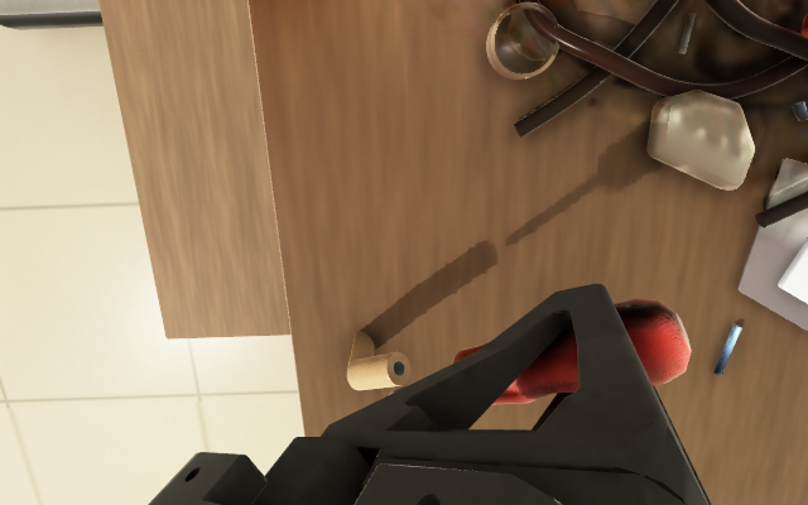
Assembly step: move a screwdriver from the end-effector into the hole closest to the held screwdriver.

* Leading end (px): [386, 398]
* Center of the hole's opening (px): [399, 368]
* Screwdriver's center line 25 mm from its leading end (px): [442, 385]
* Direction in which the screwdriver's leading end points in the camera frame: [-0.76, 0.34, 0.56]
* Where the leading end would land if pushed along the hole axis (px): [384, 398]
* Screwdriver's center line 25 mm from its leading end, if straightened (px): [438, 393]

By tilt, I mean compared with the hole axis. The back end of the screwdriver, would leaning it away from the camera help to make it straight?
No

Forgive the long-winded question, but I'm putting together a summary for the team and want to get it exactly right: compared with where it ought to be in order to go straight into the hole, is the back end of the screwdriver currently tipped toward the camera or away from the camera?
Away

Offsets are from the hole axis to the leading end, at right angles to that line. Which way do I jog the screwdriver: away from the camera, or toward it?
away

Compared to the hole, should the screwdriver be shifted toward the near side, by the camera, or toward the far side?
Toward the far side, 8.6 mm.
